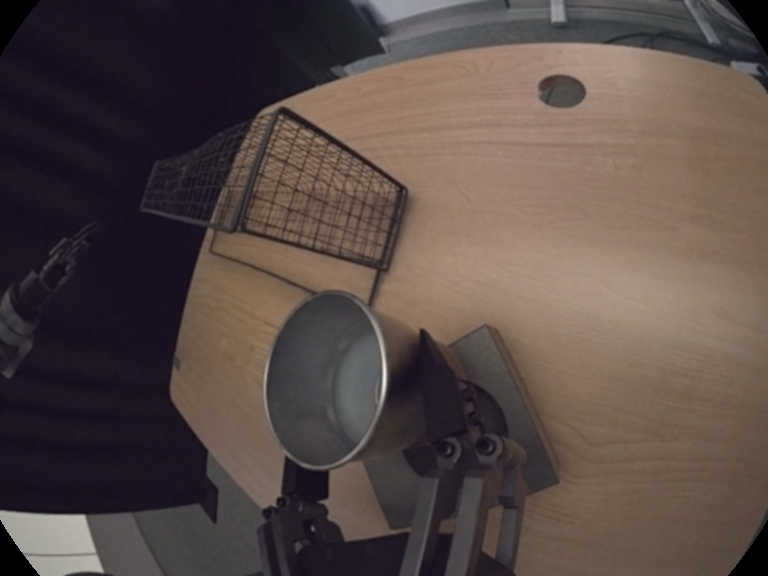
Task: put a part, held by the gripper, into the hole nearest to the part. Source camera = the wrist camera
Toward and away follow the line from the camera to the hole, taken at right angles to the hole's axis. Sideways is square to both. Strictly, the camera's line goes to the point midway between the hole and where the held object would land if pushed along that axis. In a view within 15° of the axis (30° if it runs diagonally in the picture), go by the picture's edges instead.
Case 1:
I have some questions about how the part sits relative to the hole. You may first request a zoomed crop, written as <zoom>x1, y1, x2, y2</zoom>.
<zoom>260, 246, 590, 576</zoom>
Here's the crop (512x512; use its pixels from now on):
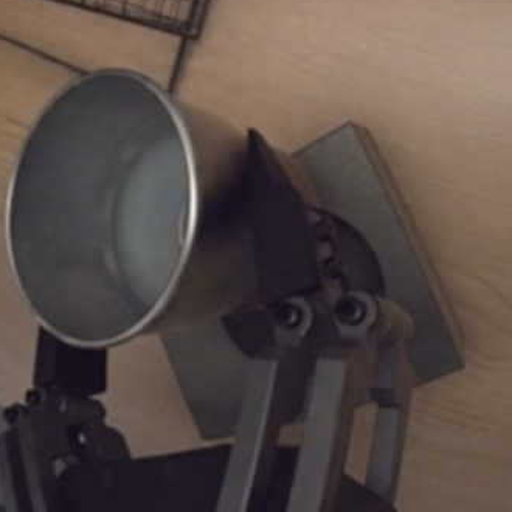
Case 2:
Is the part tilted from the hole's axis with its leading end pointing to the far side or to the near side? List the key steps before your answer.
Leading end at [243, 225]
50 mm back along its center line: [161, 216]
If it were straight, that would be at [173, 236]
The difference has a component of 6.6 px to the far side
At about 2.66 px/mm, that's 6.6 / 2.66 = 2.5 mm
Its rear end leans asin(2.5 / 50) = 3° that way, so its leading end points to the near side
So: near side
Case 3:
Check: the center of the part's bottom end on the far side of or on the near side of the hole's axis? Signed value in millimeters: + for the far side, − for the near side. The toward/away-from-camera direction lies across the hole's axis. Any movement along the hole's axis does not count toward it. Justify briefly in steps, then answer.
Leading end at [243, 225], hole at [295, 294]
Gap along the axis ≈ 6.8 mm
Pushed straight in, it lands at [250, 224]
Its miss has a component of 18.0 px to the far side
Scale that way ≈ 2.29 px/mm
Offset = 18.0 / 2.29 = 7.9 mm
So: 7.9
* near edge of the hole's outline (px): [379, 262]
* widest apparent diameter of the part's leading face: 167 px
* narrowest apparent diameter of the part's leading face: 145 px
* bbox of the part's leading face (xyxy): [176, 143, 322, 309]
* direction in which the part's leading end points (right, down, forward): [0.60, 0.32, 0.73]
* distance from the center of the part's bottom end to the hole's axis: 34.4 mm
